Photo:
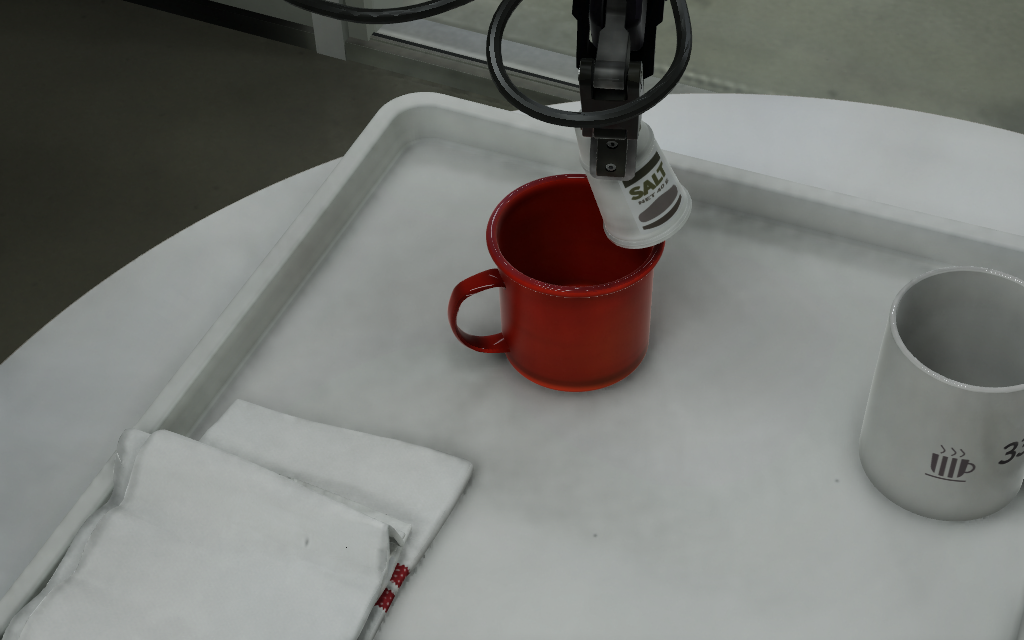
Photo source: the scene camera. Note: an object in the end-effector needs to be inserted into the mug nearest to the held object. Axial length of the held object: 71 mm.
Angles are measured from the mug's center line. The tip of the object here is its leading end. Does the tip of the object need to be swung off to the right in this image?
No.

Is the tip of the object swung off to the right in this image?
Yes.

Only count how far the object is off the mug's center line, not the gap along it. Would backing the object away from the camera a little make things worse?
No

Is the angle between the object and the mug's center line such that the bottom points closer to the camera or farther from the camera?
Farther

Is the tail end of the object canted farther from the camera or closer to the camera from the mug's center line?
Closer

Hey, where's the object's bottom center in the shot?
(648, 215)

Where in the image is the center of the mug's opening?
(576, 229)

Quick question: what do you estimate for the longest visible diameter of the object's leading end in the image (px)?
92 px

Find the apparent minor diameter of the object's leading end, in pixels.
59 px

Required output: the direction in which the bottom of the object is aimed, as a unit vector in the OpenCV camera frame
[0.38, 0.65, 0.66]

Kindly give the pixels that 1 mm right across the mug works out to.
2.0

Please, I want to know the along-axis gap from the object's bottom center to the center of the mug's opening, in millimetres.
16 mm

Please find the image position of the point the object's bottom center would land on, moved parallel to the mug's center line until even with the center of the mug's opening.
(646, 239)
